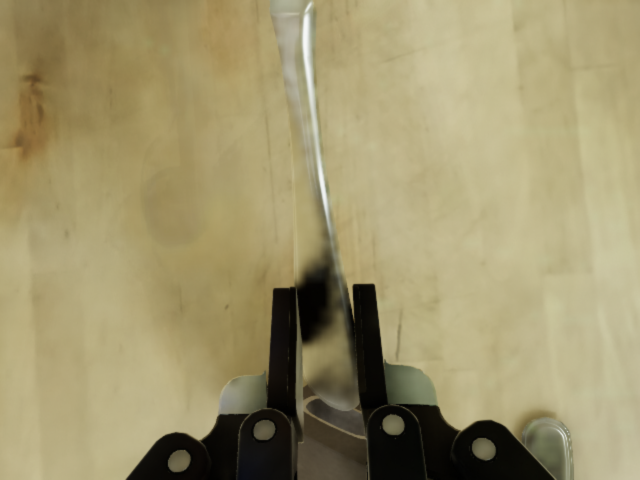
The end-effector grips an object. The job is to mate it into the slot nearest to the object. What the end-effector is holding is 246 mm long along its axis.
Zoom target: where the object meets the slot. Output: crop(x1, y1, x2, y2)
crop(120, 100, 490, 470)
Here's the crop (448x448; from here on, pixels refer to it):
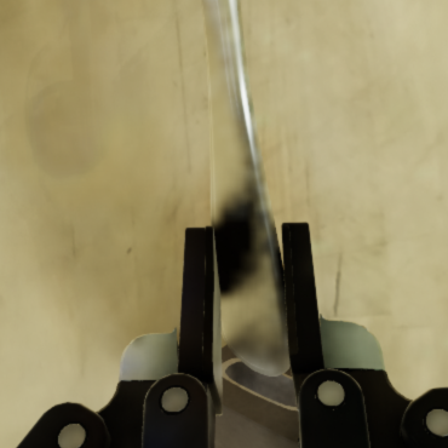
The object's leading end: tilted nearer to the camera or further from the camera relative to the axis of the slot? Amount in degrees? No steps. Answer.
Further, 14°
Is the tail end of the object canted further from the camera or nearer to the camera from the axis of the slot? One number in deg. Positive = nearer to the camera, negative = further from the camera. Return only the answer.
+14
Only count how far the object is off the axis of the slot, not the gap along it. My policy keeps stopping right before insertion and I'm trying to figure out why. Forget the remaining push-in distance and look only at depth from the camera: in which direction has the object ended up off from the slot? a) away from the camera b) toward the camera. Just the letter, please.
a
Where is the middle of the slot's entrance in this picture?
[267, 382]
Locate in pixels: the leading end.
[257, 365]
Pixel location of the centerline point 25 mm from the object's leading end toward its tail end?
[249, 294]
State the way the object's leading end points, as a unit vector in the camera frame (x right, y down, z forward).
[0.09, 0.85, 0.52]
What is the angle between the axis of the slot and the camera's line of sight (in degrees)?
55°
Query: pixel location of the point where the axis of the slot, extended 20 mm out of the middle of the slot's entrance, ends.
[261, 315]
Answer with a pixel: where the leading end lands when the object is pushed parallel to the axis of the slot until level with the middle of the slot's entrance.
[259, 379]
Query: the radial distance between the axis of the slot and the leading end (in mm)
3 mm
